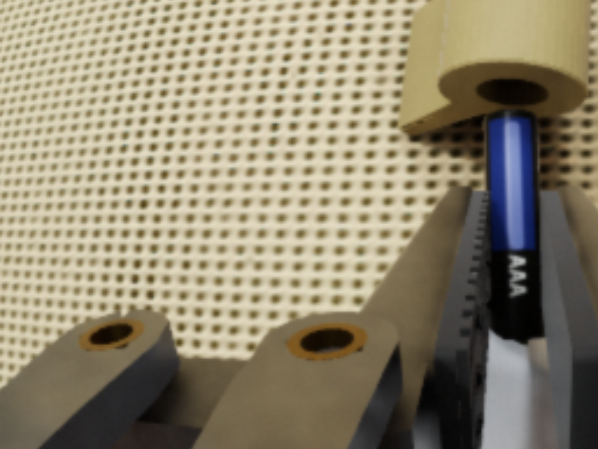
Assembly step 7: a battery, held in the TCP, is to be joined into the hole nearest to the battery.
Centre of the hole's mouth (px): (512, 92)
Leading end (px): (510, 116)
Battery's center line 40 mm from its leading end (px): (517, 322)
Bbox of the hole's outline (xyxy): [475, 78, 548, 105]
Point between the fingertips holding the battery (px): (515, 246)
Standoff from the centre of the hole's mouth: 0.004 m
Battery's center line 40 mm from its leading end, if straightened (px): (495, 322)
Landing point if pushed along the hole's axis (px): (512, 97)
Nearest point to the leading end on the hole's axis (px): (510, 112)
